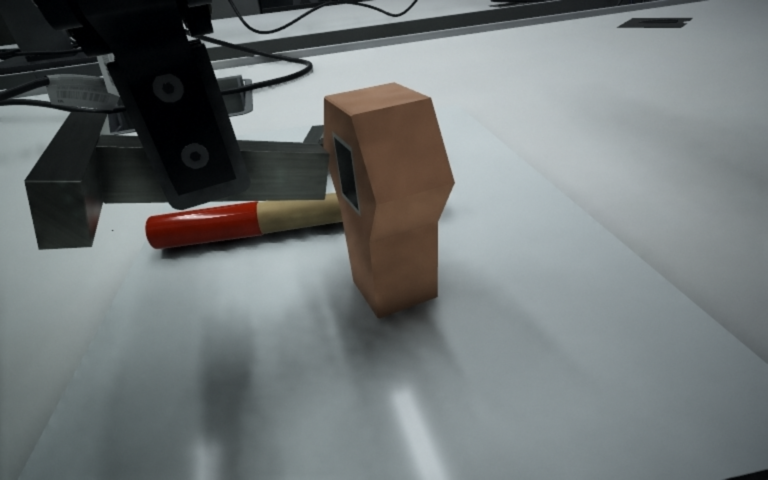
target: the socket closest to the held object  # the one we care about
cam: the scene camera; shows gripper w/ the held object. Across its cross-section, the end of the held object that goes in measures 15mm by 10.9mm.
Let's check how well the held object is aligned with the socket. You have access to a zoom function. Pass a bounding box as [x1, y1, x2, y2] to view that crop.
[240, 80, 420, 260]
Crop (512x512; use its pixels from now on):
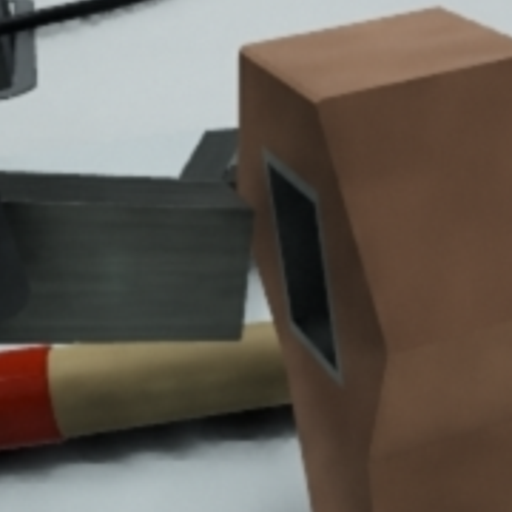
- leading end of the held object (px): x=234, y=259
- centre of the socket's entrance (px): x=302, y=266
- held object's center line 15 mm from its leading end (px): x=99, y=258
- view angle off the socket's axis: 75°
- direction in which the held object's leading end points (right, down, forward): [0.90, -0.06, 0.43]
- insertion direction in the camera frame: [0.91, -0.29, 0.30]
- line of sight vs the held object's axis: 72°
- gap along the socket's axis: 5 mm
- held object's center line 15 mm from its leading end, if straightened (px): x=102, y=293
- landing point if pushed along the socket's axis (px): x=278, y=248
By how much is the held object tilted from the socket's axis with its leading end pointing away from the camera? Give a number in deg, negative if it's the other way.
6
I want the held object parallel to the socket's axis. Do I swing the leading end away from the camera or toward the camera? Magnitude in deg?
6° toward
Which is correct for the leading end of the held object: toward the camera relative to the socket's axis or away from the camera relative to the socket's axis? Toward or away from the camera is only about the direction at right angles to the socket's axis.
away
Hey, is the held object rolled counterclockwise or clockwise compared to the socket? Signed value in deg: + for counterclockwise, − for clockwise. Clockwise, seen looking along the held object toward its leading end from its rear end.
0
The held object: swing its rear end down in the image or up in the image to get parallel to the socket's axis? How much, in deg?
14° down
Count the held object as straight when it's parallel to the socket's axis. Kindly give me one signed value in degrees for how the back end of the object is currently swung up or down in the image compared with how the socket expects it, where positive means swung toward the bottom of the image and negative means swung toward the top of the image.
-14°
